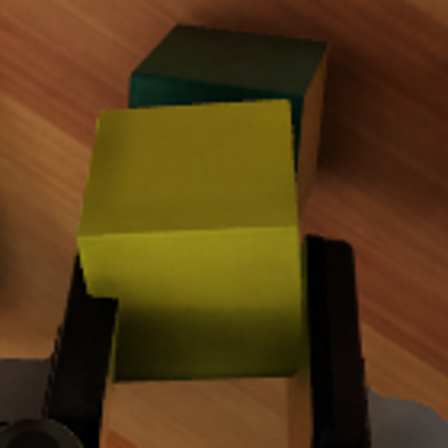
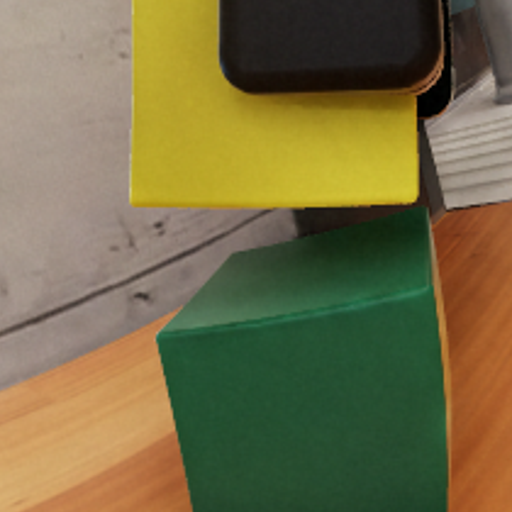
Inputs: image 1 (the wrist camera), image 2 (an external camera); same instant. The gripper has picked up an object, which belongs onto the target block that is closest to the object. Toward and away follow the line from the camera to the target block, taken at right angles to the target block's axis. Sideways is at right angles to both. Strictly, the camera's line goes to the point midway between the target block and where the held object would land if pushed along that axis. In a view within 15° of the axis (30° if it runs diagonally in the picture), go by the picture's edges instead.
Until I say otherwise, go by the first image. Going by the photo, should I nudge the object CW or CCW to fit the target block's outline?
Nudge it 6.4° CW.

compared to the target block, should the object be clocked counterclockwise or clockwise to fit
clockwise

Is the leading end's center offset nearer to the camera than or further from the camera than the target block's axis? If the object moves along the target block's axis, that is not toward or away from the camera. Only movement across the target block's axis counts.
Nearer

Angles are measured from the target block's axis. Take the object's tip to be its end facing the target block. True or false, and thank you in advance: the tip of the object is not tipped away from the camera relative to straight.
True

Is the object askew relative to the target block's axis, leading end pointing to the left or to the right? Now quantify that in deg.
Left, 17.1°

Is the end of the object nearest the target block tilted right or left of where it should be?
left

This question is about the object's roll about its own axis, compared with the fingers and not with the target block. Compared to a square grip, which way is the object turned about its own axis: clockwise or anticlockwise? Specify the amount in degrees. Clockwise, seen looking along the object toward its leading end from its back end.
Anticlockwise, 11.0°

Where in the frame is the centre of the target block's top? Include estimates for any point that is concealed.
(209,165)

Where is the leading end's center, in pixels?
(201,177)

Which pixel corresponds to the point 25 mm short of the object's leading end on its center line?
(196,289)

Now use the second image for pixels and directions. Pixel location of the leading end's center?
(284,204)

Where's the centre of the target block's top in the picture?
(309,266)

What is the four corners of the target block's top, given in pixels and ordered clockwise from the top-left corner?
(229,251), (427,201), (434,285), (150,335)

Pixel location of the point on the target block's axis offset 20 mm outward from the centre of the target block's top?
(268,101)

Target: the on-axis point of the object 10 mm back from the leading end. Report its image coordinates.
(284,118)

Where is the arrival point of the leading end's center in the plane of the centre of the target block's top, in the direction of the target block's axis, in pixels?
(298,267)

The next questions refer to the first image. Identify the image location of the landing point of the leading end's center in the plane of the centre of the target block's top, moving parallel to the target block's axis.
(213,158)

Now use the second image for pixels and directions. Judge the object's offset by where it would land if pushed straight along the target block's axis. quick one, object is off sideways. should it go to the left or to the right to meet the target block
to the right

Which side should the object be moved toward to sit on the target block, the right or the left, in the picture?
right
